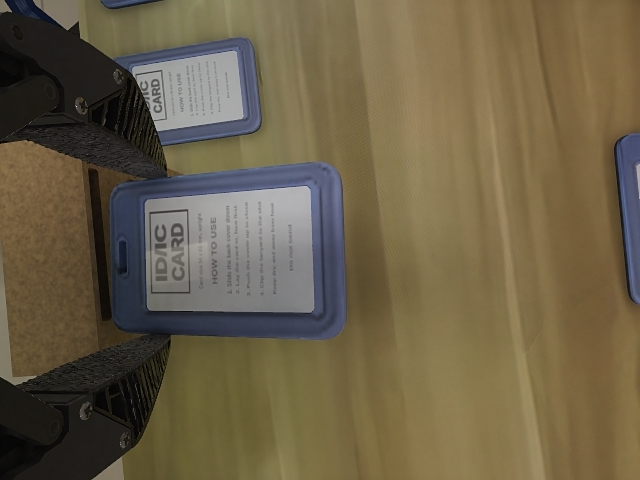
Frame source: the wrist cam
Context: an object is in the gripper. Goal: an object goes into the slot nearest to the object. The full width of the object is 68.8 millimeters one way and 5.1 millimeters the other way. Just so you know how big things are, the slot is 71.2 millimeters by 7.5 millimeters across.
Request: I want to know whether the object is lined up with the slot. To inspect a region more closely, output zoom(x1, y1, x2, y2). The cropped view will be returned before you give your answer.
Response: zoom(40, 90, 430, 480)
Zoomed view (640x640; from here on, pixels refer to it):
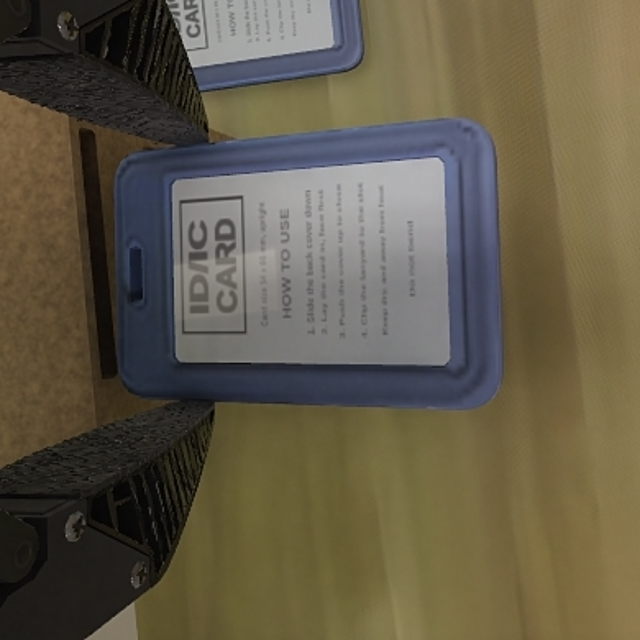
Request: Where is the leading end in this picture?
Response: (120,275)
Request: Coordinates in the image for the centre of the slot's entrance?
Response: (98,253)
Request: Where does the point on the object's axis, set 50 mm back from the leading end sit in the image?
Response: (273,269)
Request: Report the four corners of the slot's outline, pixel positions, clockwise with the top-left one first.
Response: (78,126), (95,130), (117,377), (101,381)
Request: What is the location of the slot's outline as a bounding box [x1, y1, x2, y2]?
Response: [78, 126, 117, 381]
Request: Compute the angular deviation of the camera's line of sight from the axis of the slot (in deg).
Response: 57°
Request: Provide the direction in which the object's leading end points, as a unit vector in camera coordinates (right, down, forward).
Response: [-0.95, 0.04, 0.31]
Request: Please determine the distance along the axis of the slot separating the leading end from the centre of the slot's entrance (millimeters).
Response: 6 mm
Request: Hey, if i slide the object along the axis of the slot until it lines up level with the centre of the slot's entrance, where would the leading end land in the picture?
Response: (100,277)
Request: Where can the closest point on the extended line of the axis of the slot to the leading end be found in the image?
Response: (117,251)
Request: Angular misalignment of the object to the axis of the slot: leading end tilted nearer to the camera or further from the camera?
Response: further
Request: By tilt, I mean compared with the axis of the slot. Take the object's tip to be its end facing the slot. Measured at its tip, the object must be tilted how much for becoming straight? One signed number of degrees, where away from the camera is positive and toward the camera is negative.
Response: -12°
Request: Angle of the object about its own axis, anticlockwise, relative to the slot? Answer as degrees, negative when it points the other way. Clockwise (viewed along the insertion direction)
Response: -1
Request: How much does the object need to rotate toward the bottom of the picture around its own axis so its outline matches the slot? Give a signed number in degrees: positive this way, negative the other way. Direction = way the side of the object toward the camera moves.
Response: 1
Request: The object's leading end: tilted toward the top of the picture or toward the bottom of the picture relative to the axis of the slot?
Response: up
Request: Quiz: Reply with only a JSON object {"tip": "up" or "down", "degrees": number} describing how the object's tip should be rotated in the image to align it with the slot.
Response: {"tip": "down", "degrees": 3}
